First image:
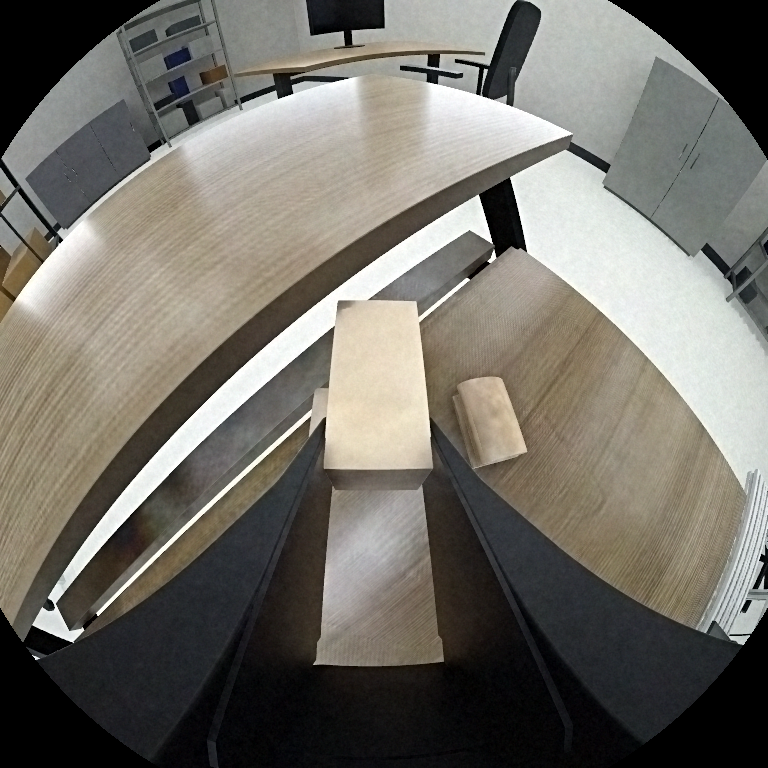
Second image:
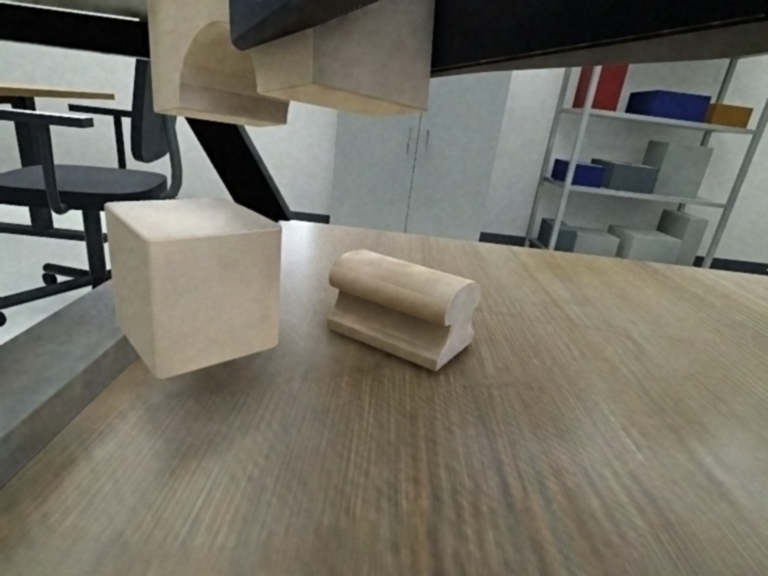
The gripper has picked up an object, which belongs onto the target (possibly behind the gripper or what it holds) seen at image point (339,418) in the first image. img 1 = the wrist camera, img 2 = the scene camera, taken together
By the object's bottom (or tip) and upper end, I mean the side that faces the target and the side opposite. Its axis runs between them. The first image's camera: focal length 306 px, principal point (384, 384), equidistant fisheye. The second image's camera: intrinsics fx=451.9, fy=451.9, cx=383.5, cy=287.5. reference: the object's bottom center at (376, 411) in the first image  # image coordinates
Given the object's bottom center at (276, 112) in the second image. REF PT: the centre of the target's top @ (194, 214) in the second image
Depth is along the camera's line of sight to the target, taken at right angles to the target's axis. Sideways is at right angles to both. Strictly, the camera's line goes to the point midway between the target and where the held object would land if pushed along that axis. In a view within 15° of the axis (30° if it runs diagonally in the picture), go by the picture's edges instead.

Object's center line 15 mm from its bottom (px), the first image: (376, 392)
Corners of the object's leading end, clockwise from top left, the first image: (342, 347), (408, 348), (418, 490), (335, 490)
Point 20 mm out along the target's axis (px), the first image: (332, 405)
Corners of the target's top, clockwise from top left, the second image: (99, 201), (225, 196), (289, 226), (146, 239)
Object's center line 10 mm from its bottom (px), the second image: (276, 63)
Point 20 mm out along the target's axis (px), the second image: (190, 115)
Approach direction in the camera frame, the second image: [-0.12, 0.93, 0.36]
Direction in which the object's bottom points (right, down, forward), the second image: [-0.05, 0.97, 0.22]
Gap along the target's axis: 22.3 mm
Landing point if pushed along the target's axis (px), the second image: (274, 212)
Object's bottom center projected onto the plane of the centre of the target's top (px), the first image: (378, 426)

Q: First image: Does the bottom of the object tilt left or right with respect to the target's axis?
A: Left

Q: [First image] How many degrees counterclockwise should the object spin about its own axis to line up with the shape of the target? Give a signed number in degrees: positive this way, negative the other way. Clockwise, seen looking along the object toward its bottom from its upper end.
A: -3

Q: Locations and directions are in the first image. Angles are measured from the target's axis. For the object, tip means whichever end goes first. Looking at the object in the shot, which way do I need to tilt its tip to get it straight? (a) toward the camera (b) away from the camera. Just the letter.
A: b

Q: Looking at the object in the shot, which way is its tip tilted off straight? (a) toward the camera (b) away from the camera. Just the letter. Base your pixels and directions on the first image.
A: a

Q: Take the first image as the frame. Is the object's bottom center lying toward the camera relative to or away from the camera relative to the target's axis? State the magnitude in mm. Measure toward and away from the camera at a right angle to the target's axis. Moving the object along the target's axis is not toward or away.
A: 9.5 mm toward

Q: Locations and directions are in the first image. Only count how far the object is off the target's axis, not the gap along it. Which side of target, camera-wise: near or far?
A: Near.

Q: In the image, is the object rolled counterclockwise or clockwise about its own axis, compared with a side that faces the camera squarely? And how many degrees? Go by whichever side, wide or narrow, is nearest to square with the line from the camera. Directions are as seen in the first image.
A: 2° counterclockwise

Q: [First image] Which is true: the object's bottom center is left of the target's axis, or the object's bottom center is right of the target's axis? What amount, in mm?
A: 15.3 mm right

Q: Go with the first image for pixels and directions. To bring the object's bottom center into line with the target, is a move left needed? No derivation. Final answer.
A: Yes
